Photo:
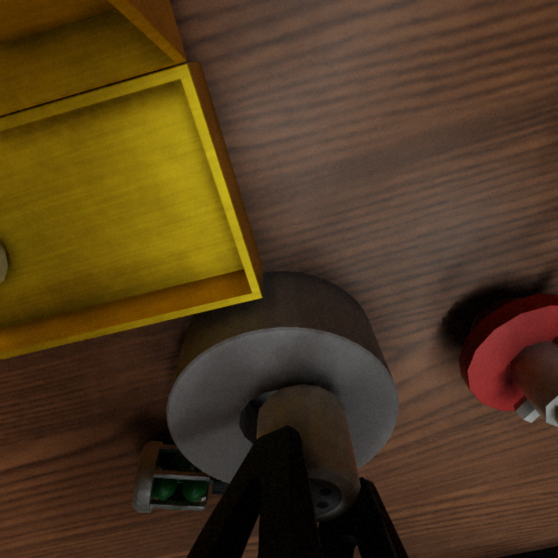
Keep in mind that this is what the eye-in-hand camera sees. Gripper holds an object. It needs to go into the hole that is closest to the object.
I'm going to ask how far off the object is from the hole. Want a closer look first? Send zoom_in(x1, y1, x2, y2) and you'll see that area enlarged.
zoom_in(180, 300, 410, 530)
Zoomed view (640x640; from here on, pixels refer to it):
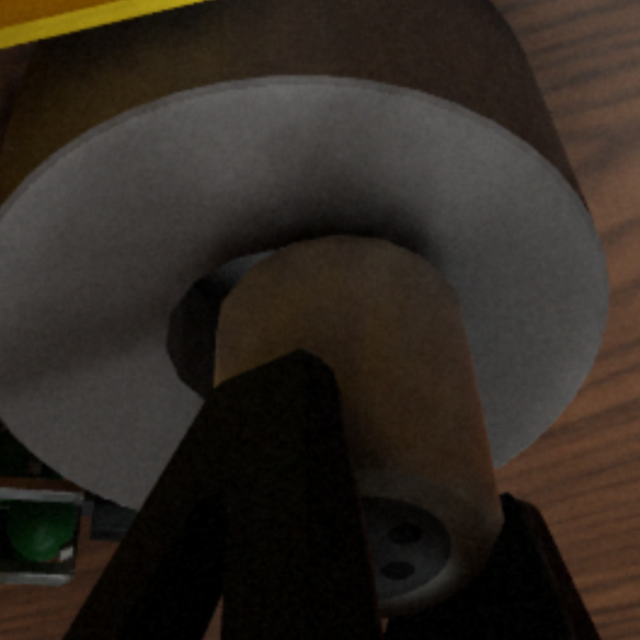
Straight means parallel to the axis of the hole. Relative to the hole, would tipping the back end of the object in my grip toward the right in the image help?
Yes
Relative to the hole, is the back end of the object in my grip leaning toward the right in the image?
No
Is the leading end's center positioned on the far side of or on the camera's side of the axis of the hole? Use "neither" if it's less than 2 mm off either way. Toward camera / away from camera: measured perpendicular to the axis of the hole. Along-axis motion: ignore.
Camera's side
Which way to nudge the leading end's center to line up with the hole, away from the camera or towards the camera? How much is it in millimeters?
Away, 7.9 mm
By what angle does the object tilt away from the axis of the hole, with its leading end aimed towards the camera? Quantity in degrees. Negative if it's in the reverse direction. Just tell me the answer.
2
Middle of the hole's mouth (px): [289, 339]
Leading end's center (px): [339, 313]
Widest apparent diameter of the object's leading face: 236 px
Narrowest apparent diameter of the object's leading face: 160 px
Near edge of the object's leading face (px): [333, 228]
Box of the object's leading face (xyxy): [221, 228, 457, 389]
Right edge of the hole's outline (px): [413, 328]
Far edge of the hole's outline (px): [298, 420]
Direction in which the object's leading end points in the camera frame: [-0.02, -0.52, 0.85]
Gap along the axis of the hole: 3.5 mm
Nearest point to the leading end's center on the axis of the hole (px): [291, 361]
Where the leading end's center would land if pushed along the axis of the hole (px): [336, 291]
